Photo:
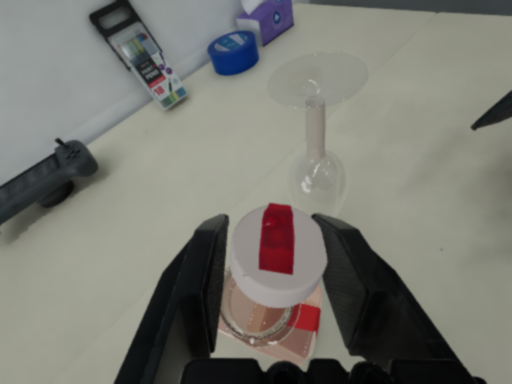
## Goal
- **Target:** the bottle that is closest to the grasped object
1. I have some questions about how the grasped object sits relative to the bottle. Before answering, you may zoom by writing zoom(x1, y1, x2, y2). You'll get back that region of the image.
zoom(170, 164, 390, 384)
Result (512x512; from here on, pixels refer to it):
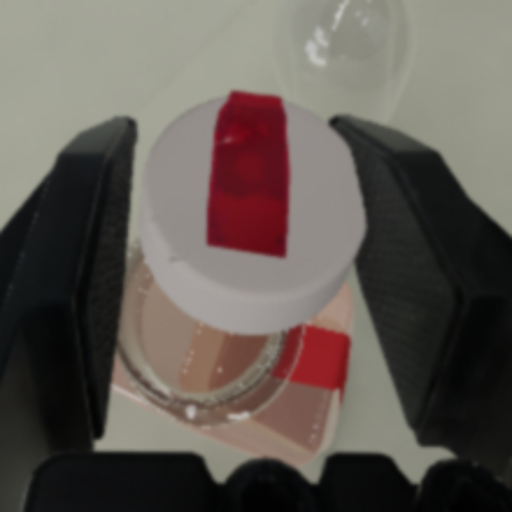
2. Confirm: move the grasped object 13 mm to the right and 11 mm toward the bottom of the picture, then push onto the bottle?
No. That move goes the wrong way. Swing the grasped object's tail end 14° to the left and 5° toward the bottom of the picture, pivoting on its leading end. Move the grasped object 13 mm to the left and 11 mm toward the bottom of the picture. Then guide it straight on.
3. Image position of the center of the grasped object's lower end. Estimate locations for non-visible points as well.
(247, 218)
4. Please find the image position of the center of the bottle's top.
(192, 297)
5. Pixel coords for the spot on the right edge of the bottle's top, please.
(284, 293)
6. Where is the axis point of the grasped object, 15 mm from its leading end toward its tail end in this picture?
(255, 180)
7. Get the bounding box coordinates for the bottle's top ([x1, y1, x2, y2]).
[106, 210, 283, 404]
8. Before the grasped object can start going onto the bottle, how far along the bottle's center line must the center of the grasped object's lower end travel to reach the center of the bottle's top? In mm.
10 mm
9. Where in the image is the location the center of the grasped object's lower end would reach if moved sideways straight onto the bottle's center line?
(179, 285)
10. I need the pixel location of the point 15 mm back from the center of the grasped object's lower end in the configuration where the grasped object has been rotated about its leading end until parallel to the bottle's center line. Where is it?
(233, 188)
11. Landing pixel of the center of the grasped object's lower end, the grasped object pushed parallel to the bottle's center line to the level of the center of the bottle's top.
(254, 235)
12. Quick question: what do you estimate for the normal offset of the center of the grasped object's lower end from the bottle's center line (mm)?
17 mm
